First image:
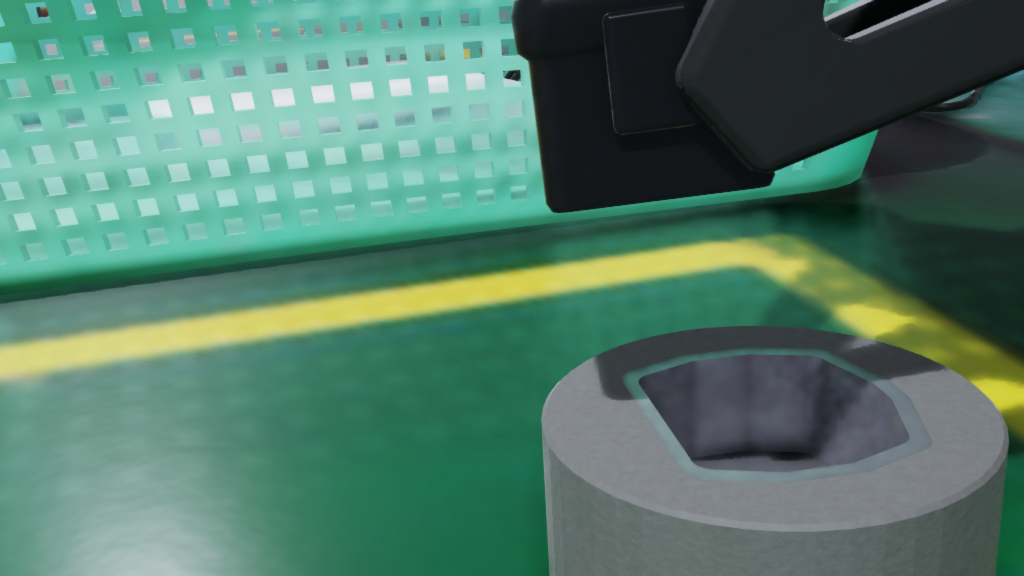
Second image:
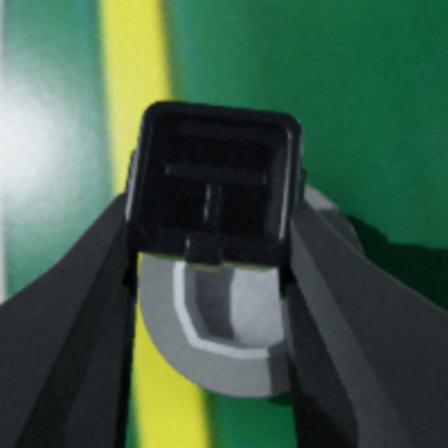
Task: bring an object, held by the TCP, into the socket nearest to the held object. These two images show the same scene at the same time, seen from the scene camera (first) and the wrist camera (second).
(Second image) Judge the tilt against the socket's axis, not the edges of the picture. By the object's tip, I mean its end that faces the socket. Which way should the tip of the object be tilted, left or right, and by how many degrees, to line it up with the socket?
Right, 8 degrees
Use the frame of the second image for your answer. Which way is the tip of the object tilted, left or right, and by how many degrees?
Left, 8 degrees
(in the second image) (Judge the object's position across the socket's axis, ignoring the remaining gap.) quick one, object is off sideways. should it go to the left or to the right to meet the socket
to the right
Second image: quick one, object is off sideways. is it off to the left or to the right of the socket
to the left
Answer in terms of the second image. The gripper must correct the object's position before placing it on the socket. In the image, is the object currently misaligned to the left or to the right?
To the left
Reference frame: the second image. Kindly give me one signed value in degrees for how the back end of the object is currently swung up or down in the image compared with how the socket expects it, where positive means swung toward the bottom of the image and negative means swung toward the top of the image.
-3°
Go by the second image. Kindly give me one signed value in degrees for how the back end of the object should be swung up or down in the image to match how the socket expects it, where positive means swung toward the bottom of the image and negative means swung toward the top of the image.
+3°
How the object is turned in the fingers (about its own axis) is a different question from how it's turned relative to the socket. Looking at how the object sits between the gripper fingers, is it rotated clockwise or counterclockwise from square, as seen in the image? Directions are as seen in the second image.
Clockwise
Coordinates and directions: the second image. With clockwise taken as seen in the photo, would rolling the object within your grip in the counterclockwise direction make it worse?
No
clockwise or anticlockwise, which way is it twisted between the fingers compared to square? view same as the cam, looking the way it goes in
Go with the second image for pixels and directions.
clockwise
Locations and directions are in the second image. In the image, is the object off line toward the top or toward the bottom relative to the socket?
Toward the top
